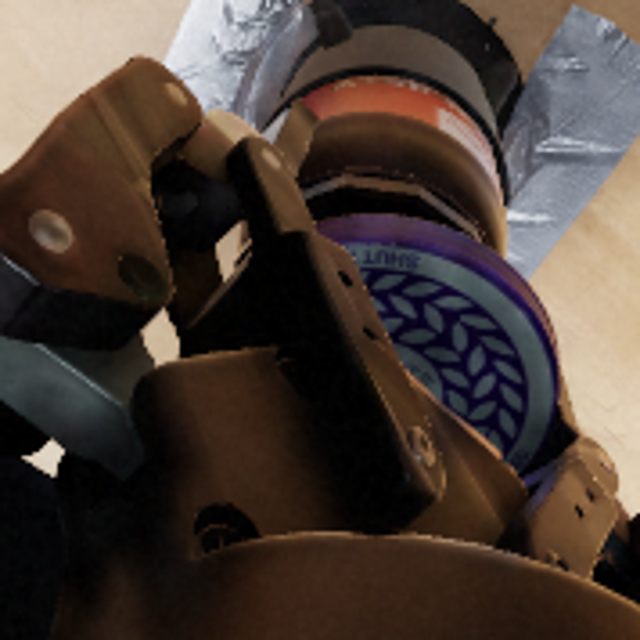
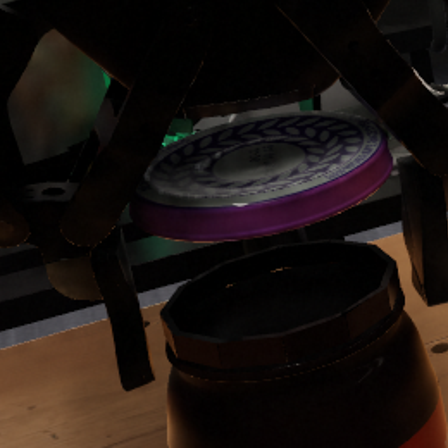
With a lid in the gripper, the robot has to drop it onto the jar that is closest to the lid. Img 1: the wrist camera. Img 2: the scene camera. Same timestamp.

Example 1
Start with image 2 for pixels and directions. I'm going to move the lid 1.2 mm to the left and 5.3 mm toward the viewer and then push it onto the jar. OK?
No. Swing the lid's back end 3° away from the viewer, pivoting on its leading end. Then make that move, and guide it straight on.
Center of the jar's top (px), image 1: [364, 312]
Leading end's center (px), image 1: [381, 370]
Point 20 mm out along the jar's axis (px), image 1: [358, 364]
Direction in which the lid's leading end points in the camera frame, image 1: [0.07, -0.45, 0.89]
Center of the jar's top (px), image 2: [279, 286]
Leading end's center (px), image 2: [263, 184]
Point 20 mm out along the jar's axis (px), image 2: [264, 213]
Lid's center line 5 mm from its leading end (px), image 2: [259, 166]
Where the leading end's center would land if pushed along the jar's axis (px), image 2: [282, 277]
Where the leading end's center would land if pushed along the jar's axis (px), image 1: [385, 302]

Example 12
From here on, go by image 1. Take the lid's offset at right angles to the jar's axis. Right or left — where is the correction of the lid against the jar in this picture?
Left

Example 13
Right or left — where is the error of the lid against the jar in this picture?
Right
